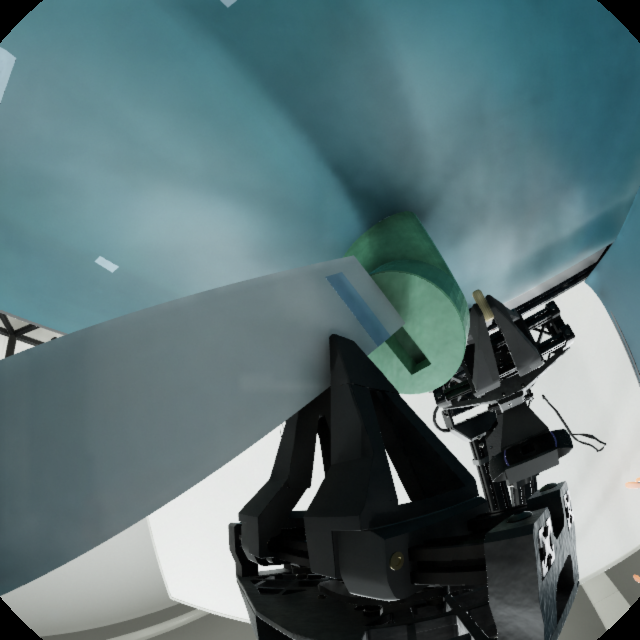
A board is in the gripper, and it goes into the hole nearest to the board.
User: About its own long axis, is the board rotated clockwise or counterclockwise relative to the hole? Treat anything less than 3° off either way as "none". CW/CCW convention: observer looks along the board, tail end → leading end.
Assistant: none
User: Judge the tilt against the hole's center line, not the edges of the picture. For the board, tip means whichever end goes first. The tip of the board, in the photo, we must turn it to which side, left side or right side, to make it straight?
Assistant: left
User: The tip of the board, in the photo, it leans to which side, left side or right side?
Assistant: right
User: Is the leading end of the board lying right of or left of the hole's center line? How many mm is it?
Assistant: 19.7 mm left
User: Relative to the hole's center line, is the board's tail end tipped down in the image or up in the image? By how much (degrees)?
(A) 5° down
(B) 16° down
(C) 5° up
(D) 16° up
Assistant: C
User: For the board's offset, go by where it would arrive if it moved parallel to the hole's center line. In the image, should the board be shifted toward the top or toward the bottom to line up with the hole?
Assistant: Toward the bottom
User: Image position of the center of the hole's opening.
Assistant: (396, 338)
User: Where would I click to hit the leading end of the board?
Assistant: (371, 295)
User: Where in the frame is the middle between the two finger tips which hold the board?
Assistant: (330, 360)
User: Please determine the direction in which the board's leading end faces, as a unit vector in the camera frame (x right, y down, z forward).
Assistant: [0.59, -0.28, 0.76]
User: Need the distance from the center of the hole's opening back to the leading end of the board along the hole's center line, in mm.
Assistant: 3.4
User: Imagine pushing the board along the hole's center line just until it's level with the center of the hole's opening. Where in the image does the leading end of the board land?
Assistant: (373, 294)
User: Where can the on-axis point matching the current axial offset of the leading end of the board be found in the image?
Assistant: (395, 340)
